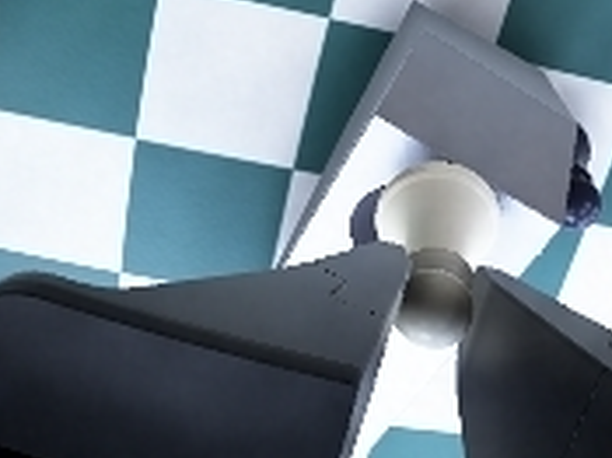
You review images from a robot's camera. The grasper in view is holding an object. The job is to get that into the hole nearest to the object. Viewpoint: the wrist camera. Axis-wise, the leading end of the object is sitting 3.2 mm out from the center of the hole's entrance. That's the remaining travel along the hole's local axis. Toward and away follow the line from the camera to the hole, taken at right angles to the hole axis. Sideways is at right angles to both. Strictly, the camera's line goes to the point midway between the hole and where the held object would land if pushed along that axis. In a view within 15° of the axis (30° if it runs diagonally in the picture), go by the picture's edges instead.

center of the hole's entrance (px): (410, 237)
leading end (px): (438, 212)
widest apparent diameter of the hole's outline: 127 px
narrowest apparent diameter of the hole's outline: 99 px
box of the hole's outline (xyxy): [349, 183, 473, 287]
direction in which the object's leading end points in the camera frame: [-0.05, -0.46, 0.89]
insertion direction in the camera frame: [0.13, -0.50, 0.86]
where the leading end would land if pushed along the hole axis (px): (441, 202)
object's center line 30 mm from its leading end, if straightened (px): (395, 330)
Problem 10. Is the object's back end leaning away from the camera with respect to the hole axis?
no
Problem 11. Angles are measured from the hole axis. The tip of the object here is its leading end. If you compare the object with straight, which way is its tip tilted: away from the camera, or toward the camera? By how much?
Away from the camera, 6 degrees
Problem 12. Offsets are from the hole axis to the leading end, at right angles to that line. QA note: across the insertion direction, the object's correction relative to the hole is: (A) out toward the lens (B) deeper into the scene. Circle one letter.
B
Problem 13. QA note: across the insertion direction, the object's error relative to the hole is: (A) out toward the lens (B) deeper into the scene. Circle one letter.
A
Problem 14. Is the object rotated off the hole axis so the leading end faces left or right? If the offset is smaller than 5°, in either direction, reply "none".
left
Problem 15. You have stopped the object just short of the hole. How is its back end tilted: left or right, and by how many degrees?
Right, 9°
